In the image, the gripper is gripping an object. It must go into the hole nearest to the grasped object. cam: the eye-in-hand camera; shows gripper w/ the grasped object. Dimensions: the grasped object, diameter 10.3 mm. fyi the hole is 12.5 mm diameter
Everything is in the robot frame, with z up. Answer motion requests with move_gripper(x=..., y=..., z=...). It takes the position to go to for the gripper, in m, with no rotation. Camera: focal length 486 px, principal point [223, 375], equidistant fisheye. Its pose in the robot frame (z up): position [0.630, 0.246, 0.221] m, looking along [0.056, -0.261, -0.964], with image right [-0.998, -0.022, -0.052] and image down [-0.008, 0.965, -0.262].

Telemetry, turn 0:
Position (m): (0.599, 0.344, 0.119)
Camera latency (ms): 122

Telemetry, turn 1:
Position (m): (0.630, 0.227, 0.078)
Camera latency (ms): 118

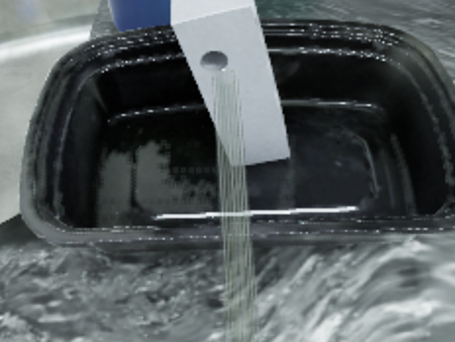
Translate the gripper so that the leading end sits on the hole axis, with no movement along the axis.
move_gripper(x=0.634, y=0.227, z=0.076)
